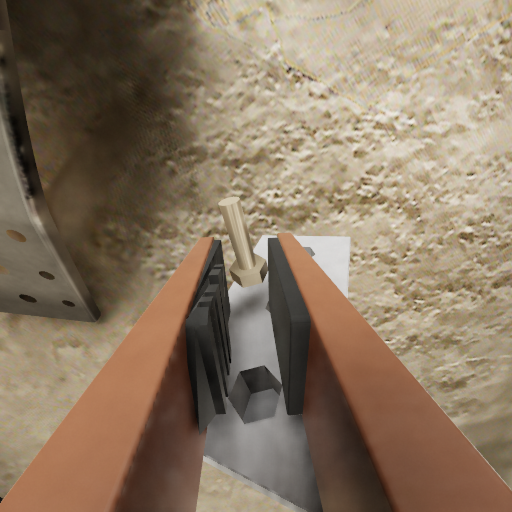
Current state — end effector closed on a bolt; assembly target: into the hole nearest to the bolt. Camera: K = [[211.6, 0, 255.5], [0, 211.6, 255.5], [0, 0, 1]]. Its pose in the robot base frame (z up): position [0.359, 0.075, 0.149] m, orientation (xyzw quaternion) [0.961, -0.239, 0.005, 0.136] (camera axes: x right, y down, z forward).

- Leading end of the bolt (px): [250, 274]
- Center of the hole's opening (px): [284, 303]
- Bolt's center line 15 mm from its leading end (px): [239, 236]
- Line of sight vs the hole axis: 41 deg
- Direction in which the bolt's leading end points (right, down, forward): [0.21, 0.80, 0.56]

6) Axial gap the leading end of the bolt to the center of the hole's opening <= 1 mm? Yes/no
No
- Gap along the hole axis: 15.9 mm
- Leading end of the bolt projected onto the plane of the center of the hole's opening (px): [260, 306]

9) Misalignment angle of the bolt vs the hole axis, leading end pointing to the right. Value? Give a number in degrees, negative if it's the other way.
0

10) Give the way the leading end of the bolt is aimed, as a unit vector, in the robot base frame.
[-0.22, -0.92, -0.32]

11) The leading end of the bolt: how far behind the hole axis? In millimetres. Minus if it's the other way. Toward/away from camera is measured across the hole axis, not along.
1.7

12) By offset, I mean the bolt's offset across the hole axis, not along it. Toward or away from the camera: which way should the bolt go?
Toward the camera

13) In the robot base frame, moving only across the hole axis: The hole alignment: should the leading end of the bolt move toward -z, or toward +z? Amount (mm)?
+z, 1.8 mm

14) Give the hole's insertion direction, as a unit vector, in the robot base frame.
[-0.21, -0.92, -0.33]

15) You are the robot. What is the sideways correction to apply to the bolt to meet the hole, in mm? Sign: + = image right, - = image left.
+9.2 mm
